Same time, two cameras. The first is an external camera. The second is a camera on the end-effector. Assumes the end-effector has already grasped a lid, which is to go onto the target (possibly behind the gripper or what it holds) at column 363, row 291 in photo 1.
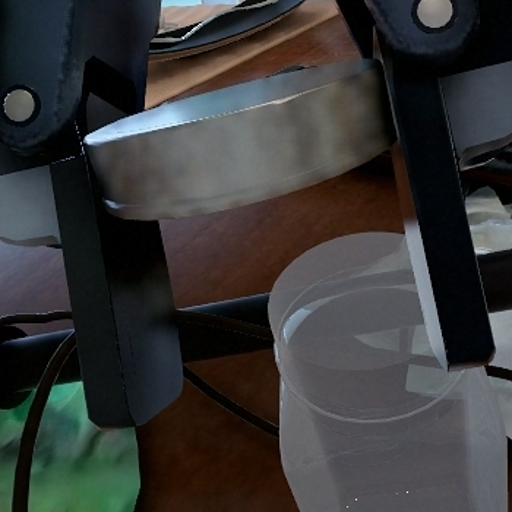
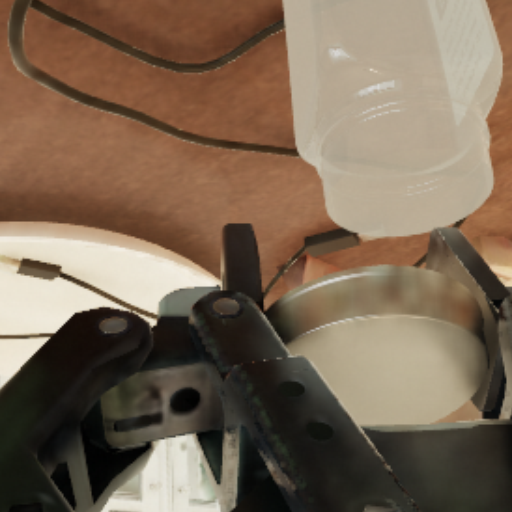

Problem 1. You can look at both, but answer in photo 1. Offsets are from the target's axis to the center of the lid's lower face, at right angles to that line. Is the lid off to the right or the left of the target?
It's off to the left.

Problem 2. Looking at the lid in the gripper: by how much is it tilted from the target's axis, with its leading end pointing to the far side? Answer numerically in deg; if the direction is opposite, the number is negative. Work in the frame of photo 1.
-15

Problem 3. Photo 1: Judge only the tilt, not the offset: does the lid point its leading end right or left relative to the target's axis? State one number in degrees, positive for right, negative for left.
+2

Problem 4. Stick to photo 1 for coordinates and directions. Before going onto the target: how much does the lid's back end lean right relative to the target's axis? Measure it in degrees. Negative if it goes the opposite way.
-2
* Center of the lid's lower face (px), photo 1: (255, 163)
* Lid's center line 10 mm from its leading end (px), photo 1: (237, 98)
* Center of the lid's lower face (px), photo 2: (367, 339)
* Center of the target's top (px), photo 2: (410, 197)
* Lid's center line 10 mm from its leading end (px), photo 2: (373, 383)
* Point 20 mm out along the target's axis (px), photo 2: (426, 284)
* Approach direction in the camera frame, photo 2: [-0.05, -0.87, 0.50]
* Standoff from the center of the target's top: 30.6 mm
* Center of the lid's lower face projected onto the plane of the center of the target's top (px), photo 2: (349, 201)
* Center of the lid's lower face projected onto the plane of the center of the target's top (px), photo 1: (293, 307)

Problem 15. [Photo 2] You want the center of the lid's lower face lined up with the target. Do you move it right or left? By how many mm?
13.0 mm right

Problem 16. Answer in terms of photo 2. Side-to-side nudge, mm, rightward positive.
13.0 mm
